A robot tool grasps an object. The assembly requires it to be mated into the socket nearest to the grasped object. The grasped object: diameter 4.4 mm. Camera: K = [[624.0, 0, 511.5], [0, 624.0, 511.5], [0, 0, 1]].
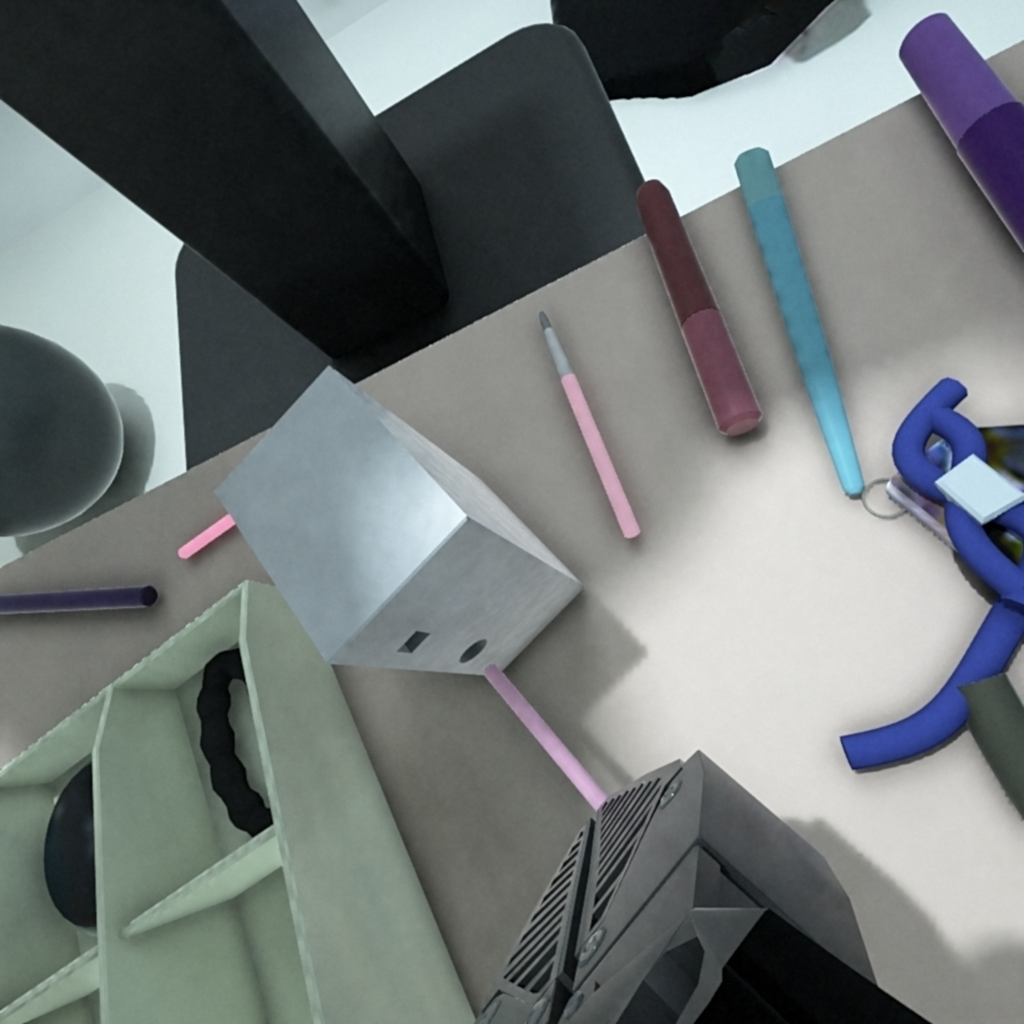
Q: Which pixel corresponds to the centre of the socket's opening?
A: [473, 651]
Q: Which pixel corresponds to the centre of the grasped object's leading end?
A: [488, 668]
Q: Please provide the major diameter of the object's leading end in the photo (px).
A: 15 px
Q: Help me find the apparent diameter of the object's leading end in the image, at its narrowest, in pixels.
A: 7 px
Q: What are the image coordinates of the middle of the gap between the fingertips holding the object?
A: [640, 859]
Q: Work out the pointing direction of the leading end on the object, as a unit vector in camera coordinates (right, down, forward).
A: [-0.60, -0.54, 0.59]
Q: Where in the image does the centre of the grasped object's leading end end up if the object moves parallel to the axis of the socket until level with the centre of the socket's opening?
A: [474, 651]
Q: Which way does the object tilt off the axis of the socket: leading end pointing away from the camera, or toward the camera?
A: Away
